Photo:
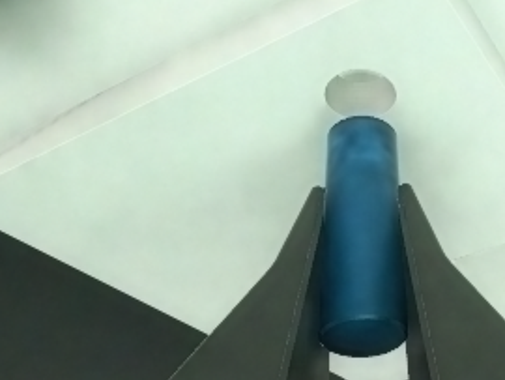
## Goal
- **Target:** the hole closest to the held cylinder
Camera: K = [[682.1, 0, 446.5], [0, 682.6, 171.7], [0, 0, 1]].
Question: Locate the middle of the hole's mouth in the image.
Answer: (360, 96)
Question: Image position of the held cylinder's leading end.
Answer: (362, 139)
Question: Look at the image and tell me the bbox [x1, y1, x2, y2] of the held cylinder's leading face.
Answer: [326, 114, 397, 162]
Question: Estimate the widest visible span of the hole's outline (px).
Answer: 71
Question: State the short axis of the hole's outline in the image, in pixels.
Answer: 50
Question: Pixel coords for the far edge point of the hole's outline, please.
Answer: (360, 120)
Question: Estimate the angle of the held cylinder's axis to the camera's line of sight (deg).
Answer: 46.7
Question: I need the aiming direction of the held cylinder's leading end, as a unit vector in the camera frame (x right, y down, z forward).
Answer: [-0.08, -0.76, 0.64]
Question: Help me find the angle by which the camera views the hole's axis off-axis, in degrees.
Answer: 45.4
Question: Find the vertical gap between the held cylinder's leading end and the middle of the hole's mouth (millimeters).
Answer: 15.1
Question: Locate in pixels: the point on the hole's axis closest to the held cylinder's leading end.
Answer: (359, 143)
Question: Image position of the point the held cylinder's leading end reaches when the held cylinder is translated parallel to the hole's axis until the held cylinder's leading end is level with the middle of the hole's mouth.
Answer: (363, 91)
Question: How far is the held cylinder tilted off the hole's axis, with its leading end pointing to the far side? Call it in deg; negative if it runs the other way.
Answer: 2.2
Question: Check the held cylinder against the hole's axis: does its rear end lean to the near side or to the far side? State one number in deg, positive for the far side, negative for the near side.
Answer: -2.2
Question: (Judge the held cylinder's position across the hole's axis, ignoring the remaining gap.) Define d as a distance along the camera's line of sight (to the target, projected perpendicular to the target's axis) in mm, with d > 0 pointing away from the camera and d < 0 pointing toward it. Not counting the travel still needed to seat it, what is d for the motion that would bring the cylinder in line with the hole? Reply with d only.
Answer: 1.5
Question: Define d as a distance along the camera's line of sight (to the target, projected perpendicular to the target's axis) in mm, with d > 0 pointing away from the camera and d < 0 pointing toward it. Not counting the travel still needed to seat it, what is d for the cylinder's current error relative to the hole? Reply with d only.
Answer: -1.5
